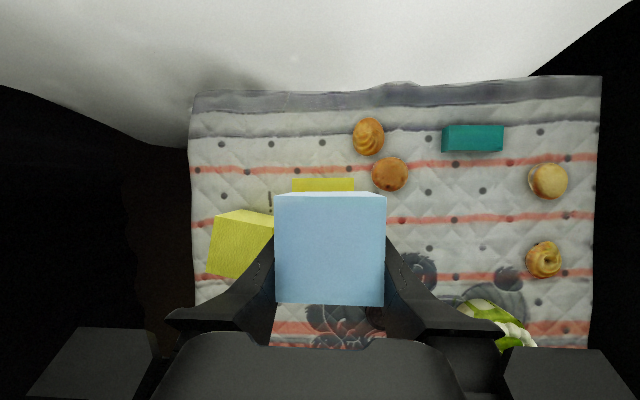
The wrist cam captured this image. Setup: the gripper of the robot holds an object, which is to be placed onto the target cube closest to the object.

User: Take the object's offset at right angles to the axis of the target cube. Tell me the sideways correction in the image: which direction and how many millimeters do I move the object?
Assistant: Left, 7 mm
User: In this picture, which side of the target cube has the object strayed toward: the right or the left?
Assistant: It has strayed toward the right.
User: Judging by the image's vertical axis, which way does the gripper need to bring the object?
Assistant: Up
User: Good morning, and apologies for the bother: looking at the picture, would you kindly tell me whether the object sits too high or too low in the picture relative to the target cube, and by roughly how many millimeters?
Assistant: Too low, by 13 mm
